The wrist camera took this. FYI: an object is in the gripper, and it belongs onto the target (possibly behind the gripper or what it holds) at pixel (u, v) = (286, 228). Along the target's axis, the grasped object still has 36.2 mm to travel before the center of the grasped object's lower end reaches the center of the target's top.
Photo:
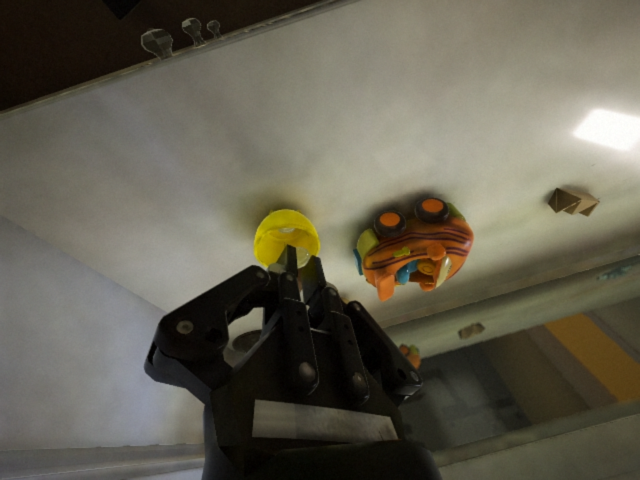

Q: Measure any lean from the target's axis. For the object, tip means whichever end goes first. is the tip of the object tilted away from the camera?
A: yes

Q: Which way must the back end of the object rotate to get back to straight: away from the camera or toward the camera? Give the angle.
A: Away from the camera, 15°

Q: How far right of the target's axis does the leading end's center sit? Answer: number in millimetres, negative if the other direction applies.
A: 6

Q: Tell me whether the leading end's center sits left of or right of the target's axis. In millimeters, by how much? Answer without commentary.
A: 6 mm right

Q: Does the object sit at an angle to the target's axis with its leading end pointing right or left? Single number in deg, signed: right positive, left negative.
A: 1
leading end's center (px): (297, 256)
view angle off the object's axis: 35°
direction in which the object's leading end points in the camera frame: [-0.16, -0.50, 0.85]
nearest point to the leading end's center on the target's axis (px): (290, 257)
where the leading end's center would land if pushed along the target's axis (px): (293, 227)
